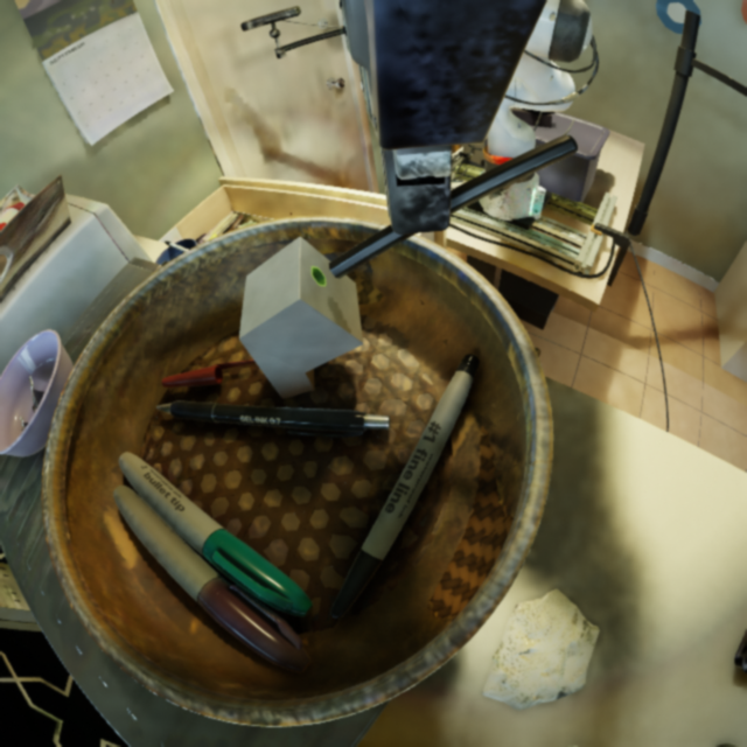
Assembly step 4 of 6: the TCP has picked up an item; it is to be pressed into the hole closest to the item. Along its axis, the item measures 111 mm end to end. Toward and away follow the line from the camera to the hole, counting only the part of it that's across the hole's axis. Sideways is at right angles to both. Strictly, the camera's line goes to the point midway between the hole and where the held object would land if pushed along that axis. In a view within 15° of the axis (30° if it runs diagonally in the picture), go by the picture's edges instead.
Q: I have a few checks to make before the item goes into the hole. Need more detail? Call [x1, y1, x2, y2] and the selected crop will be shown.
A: [270, 220, 390, 340]
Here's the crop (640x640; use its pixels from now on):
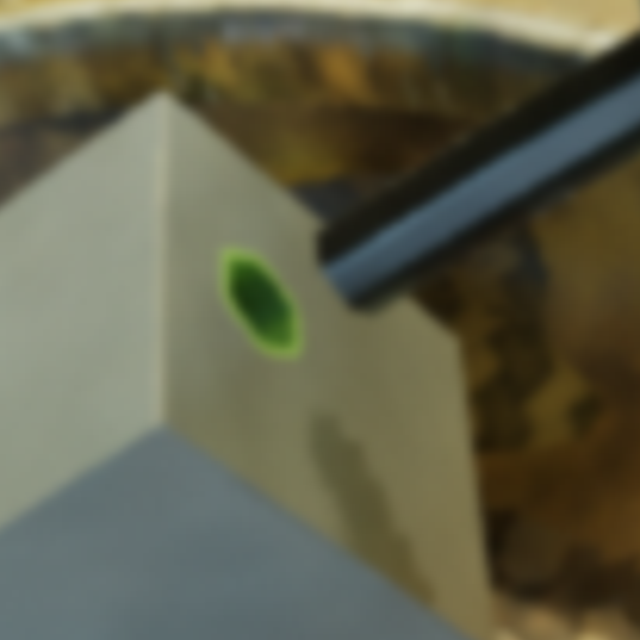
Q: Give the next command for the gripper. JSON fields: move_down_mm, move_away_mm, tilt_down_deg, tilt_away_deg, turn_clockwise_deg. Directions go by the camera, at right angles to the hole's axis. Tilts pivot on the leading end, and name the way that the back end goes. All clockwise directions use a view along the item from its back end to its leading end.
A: {"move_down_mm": -1.5, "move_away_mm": 0.4, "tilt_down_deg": 1, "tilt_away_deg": -1, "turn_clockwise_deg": 0}
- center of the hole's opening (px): (261, 303)
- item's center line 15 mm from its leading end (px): (500, 177)
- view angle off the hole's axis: 63°
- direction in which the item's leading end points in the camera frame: [-0.82, 0.38, 0.43]
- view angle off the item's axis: 67°
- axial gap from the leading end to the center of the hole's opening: 8 mm
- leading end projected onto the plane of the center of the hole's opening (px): (269, 320)
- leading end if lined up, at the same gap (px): (338, 255)
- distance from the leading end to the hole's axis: 2 mm
